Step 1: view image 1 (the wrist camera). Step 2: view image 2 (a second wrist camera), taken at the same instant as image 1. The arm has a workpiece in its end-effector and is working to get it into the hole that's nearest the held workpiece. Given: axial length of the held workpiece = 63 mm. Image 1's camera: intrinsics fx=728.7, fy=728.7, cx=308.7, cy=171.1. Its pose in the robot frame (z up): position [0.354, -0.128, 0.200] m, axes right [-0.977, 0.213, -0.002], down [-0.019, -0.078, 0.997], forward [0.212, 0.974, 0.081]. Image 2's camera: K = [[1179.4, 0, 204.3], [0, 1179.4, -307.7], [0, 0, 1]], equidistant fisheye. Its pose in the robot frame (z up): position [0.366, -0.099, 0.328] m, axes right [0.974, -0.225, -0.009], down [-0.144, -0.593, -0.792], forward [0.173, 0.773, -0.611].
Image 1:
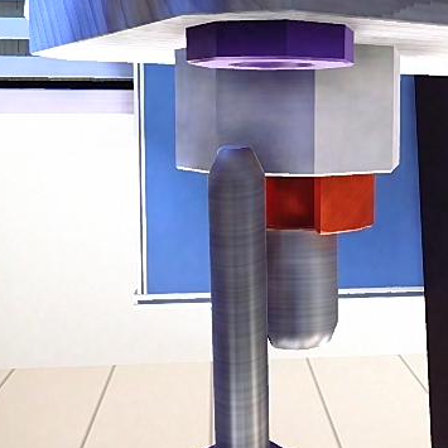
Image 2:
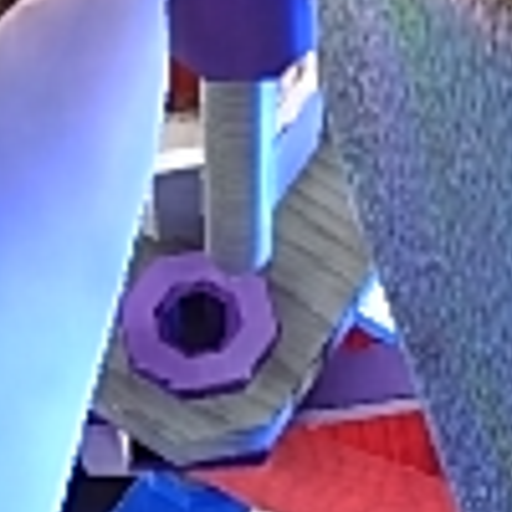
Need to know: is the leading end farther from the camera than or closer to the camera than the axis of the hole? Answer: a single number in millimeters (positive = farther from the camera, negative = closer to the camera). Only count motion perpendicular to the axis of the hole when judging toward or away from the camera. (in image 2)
3

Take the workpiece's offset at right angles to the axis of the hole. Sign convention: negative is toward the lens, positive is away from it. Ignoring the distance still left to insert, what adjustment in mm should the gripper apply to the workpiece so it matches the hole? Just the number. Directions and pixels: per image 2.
-3

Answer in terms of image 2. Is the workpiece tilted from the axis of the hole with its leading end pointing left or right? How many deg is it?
0°

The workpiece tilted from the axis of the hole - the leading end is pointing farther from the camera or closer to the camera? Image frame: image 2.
Closer
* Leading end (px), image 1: (235, 146)
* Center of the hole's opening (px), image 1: (271, 64)
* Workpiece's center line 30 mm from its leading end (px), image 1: (240, 380)
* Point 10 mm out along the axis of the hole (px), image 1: (272, 151)
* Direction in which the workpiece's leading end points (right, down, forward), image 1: [0.00, -0.99, -0.17]
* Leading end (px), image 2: (237, 263)
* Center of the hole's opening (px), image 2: (198, 317)
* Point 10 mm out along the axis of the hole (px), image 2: (196, 284)
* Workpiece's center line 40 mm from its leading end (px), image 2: (238, 35)
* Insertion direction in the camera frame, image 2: [0.01, 0.79, 0.61]
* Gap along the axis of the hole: 10 mm
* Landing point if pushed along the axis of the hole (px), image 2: (236, 295)
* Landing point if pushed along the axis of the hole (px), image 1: (235, 66)
